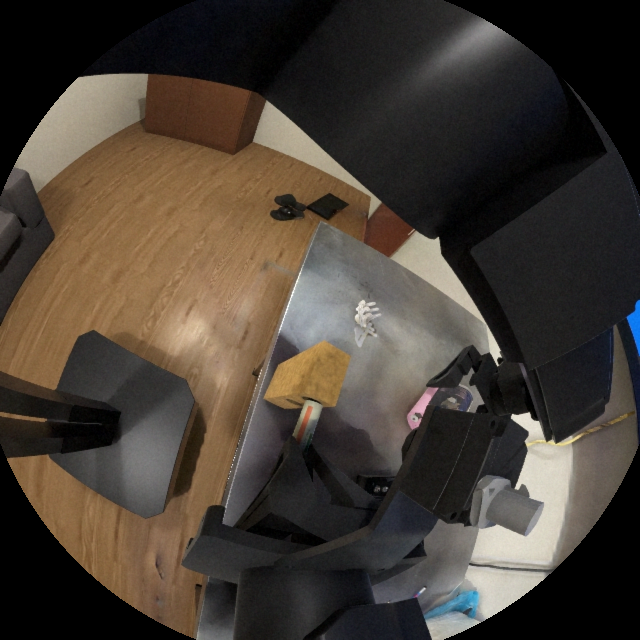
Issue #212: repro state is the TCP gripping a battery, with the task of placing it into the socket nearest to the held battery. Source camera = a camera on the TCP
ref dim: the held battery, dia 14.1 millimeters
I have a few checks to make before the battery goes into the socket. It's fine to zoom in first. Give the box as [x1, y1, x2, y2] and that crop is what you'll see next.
[250, 370, 350, 470]
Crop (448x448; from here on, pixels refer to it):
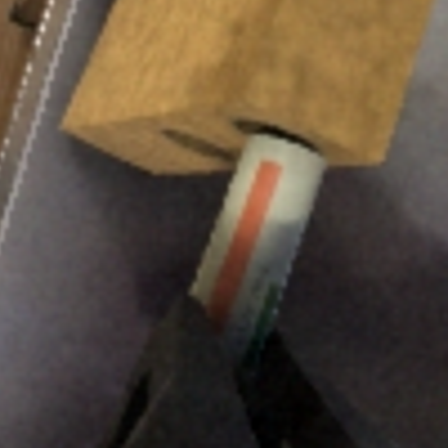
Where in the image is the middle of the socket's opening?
[275, 137]
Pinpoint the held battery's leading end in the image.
[288, 146]
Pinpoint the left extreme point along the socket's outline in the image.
[234, 122]
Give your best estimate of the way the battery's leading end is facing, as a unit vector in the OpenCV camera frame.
[0.31, -0.78, 0.54]
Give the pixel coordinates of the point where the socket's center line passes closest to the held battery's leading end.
[273, 141]
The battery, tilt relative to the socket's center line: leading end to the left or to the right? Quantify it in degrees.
1 degree left
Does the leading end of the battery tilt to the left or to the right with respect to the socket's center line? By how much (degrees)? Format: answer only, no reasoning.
1 degree left
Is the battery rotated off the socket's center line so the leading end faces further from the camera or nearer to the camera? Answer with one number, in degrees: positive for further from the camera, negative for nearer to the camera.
1
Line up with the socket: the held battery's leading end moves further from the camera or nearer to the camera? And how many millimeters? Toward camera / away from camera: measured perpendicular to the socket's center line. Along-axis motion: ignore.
Hard to tell from this view: somewhere between 3.0 mm nearer and 12.0 mm further. A closer look or another angle would help.
